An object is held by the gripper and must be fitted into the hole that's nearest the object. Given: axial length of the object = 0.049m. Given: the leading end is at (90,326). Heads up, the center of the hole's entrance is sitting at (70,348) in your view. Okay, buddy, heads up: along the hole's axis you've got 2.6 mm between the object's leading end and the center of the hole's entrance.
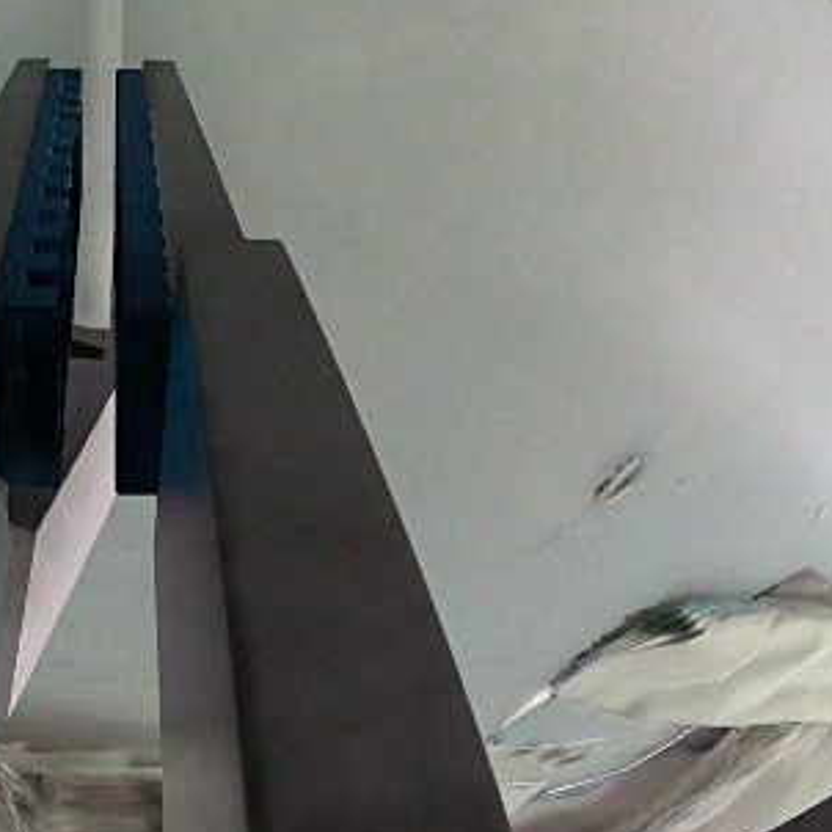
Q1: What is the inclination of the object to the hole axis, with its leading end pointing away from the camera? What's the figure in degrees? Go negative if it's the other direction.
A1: -10
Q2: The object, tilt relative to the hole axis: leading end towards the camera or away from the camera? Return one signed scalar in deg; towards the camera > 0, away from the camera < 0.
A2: +10
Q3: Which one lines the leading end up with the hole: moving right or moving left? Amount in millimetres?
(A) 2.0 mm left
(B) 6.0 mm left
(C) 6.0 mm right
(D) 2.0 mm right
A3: A
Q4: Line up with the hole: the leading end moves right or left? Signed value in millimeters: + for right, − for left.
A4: -2.0
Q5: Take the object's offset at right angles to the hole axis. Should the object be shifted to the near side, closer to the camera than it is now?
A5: Yes
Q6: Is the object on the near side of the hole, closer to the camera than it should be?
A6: No
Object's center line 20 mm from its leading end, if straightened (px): (116,180)
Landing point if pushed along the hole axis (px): (87,343)
